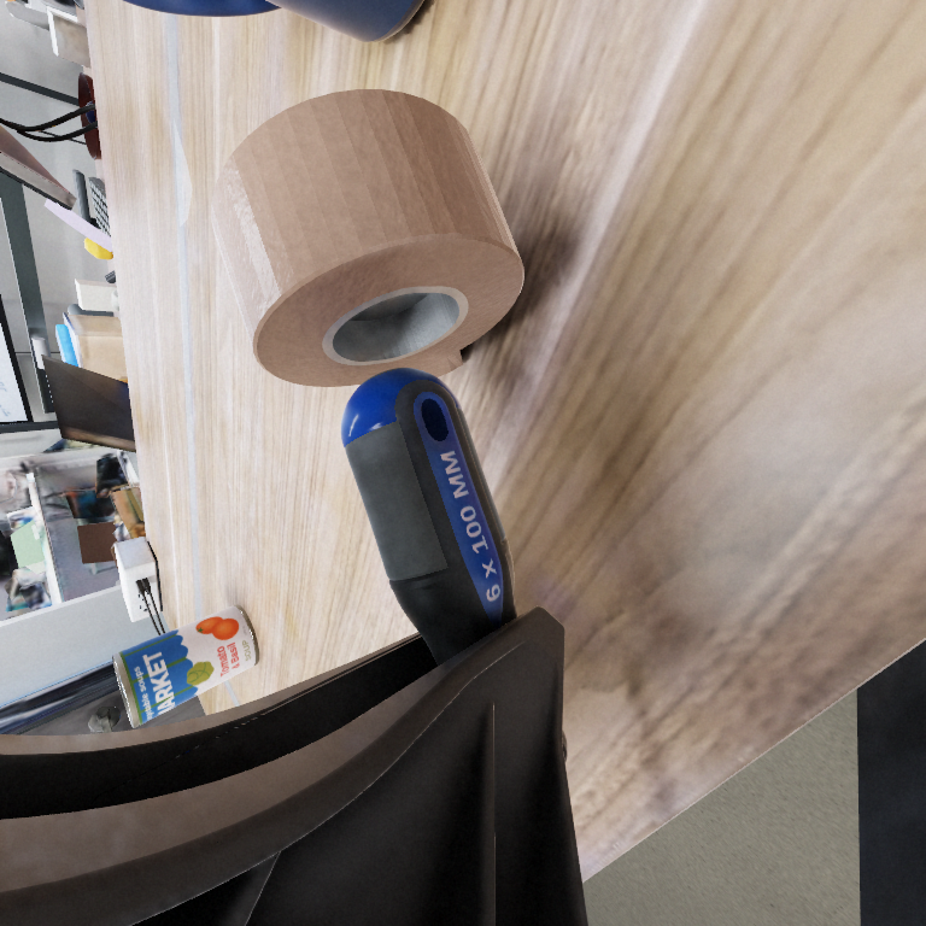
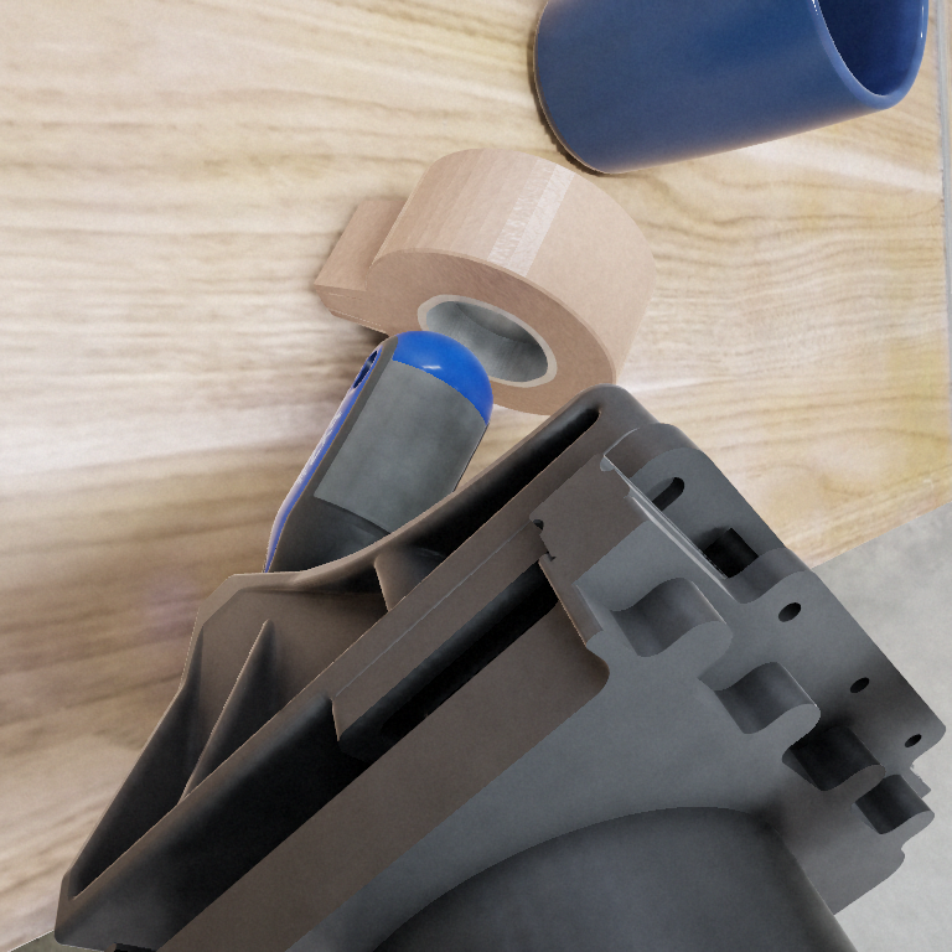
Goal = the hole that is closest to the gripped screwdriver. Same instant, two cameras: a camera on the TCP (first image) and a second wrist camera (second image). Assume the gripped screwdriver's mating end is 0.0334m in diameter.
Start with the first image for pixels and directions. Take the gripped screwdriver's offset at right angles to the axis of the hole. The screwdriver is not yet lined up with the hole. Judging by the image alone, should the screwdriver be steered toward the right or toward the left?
Toward the right

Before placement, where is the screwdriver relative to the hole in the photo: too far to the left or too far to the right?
It's too far to the left.

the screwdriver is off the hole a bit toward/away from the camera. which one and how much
away, 6.3 mm

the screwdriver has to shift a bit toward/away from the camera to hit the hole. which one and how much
toward, 6.3 mm

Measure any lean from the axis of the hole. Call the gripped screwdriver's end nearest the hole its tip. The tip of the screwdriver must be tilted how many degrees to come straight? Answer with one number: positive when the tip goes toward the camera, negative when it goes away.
-2°

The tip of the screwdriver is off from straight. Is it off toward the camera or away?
toward

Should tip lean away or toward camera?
away
